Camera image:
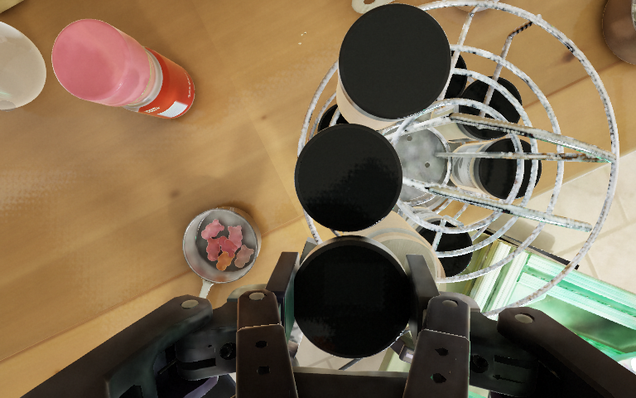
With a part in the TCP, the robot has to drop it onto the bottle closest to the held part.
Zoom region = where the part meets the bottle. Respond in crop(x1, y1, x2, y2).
crop(160, 68, 490, 398)
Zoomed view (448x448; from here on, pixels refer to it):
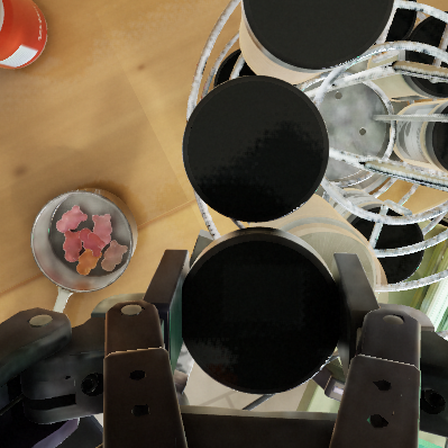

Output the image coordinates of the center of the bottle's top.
[317, 282]

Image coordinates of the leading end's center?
[259, 302]

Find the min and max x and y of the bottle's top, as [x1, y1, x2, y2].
[262, 227, 374, 335]

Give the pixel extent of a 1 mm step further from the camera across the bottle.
2.9

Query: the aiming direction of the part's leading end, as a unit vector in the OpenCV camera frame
[0.10, -0.07, 0.99]

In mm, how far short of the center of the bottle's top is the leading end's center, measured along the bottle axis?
23 mm

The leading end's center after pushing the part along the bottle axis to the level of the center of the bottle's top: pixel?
[256, 279]

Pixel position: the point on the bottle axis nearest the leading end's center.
[330, 306]

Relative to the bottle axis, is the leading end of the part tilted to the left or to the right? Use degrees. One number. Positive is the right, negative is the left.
3

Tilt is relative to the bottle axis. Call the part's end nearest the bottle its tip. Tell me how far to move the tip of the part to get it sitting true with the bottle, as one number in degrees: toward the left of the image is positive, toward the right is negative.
3°

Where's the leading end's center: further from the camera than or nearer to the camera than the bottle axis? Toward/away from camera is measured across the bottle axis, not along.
nearer

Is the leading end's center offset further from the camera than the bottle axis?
no

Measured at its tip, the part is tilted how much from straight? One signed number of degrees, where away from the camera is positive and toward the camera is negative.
+3°
